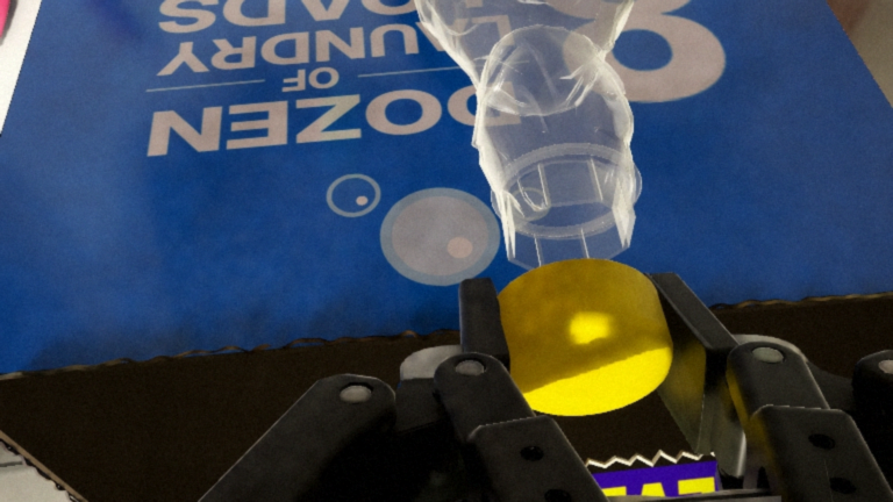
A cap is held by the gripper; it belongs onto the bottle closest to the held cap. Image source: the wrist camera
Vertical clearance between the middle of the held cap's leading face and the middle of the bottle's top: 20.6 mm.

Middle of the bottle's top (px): (570, 239)
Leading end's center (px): (573, 311)
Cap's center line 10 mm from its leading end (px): (581, 351)
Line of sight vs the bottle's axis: 55°
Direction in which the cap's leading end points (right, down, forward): [-0.06, -0.74, 0.67]
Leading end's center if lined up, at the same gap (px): (587, 318)
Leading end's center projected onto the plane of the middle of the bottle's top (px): (556, 233)

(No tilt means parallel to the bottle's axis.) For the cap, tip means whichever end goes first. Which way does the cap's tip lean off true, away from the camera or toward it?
Away

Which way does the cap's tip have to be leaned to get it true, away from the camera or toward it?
Toward

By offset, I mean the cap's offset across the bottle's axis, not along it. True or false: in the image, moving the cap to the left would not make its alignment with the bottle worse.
False

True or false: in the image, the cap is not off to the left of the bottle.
False

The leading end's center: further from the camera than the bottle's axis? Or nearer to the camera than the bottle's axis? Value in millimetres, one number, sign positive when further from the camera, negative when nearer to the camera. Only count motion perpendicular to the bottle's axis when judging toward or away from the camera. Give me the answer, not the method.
-3.8

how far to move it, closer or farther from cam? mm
farther, 3.8 mm
